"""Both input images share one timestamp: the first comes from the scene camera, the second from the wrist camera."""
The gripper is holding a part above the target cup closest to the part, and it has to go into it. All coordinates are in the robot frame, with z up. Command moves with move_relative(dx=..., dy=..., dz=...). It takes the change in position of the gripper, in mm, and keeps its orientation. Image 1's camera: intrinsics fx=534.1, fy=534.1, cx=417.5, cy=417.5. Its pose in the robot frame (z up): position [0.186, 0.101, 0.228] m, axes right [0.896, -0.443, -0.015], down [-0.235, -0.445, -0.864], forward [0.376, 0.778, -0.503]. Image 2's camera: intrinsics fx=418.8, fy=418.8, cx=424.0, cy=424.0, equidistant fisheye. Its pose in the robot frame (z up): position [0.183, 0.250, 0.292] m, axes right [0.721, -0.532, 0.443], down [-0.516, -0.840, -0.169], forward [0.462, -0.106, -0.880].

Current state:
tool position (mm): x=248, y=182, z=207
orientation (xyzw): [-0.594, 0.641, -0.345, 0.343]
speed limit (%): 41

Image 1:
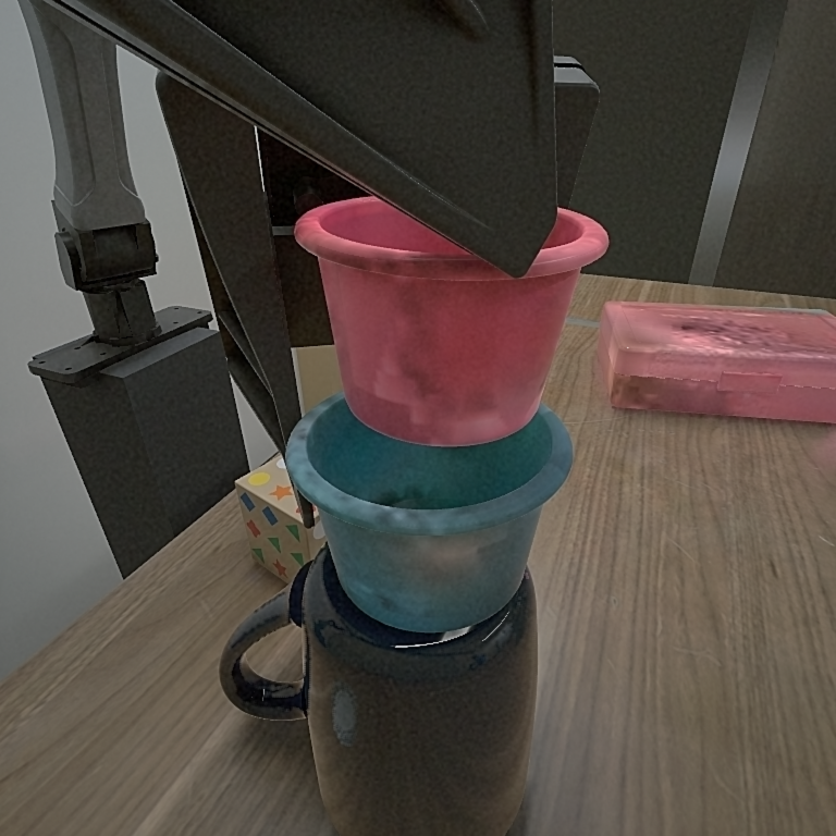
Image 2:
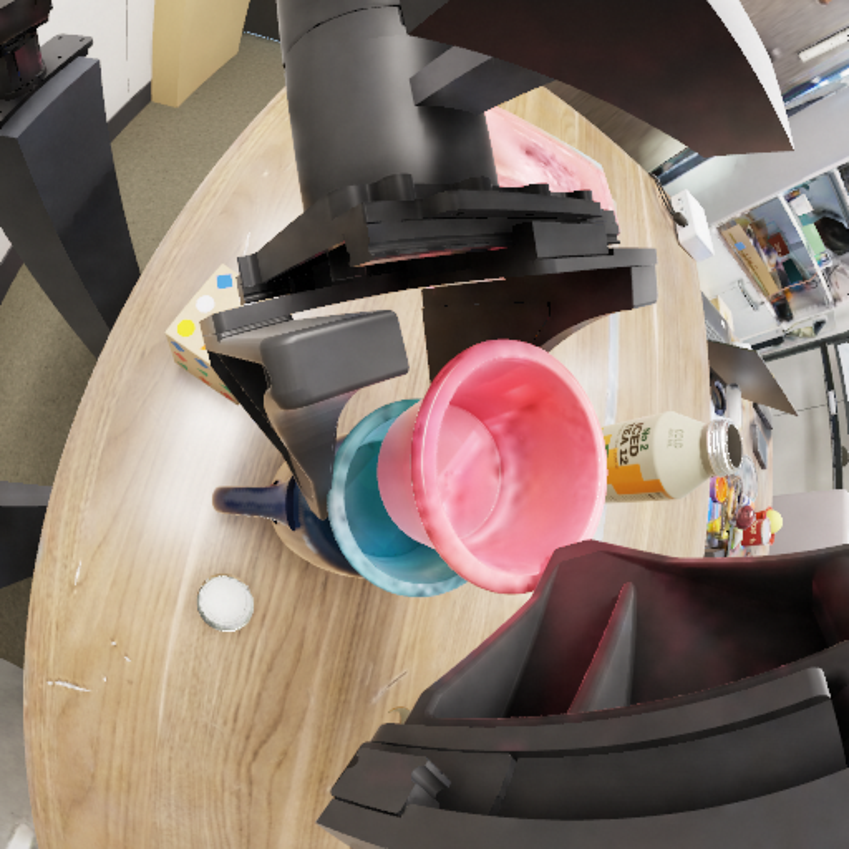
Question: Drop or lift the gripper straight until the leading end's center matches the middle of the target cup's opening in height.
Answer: move_relative(dx=0, dy=0, dz=-7)
